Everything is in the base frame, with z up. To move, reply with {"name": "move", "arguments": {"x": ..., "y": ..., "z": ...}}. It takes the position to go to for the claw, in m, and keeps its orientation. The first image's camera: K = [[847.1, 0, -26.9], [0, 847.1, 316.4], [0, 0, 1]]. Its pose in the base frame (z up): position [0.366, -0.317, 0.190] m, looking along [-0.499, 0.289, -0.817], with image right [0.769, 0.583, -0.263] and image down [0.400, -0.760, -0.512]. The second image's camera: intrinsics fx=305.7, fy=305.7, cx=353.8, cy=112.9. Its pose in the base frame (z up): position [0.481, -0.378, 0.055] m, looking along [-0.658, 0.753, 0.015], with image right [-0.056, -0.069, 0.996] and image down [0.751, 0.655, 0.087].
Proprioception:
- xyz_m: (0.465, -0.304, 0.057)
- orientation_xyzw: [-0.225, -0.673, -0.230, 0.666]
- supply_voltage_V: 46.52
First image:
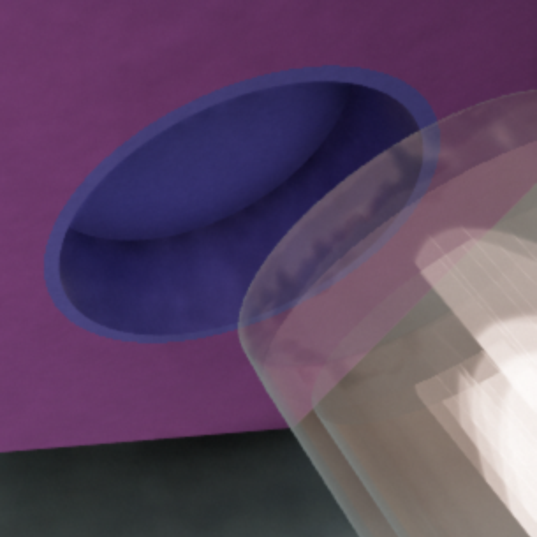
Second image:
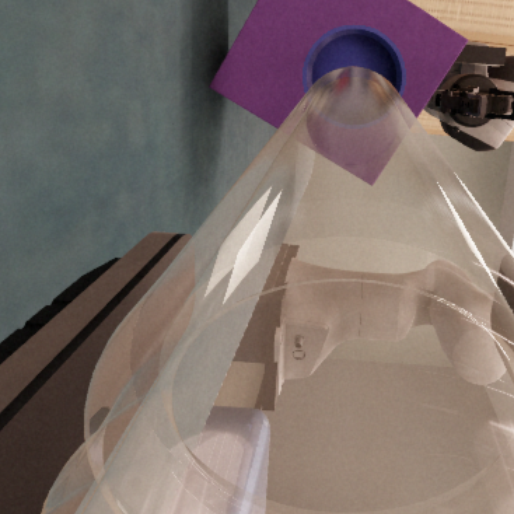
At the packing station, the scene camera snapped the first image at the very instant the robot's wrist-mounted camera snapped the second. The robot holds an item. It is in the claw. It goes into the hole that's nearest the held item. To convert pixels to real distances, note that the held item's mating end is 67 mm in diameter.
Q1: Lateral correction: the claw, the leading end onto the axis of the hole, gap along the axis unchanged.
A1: {"name": "move", "arguments": {"x": 0.448, "y": -0.323, "z": 0.056}}
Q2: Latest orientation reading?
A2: [-0.225, -0.673, -0.230, 0.666]
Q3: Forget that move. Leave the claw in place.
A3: {"name": "move", "arguments": {"x": 0.465, "y": -0.304, "z": 0.057}}
